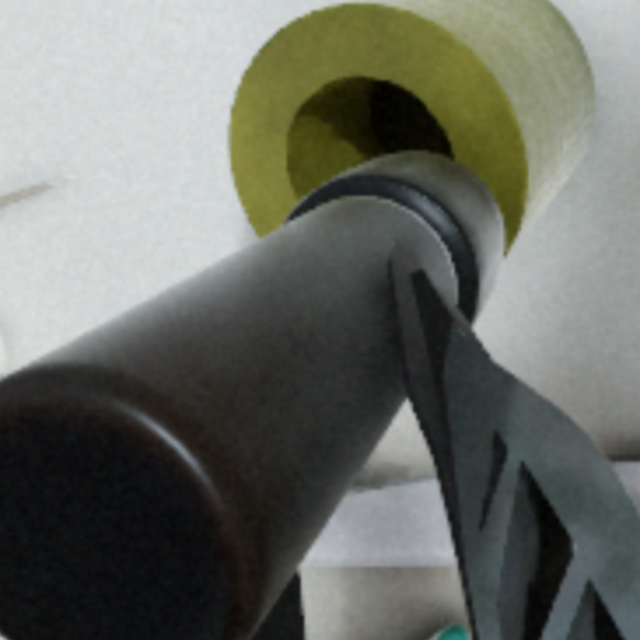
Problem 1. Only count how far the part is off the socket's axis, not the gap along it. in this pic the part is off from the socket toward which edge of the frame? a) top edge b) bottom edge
b
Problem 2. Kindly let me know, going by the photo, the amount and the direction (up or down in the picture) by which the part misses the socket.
Down, 10.0 mm
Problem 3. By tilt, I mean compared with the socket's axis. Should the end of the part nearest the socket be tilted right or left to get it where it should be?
right
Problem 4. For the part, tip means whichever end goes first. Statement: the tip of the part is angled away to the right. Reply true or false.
false
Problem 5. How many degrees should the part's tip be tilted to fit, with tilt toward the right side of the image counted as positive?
9°
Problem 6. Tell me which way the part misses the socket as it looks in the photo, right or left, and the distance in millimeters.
Right, 11.9 millimeters
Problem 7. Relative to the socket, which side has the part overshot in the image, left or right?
Right
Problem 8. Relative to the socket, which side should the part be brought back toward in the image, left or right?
Left
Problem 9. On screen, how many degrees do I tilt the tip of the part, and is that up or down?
10°, up
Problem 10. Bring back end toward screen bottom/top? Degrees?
Toward screen bottom, 10°
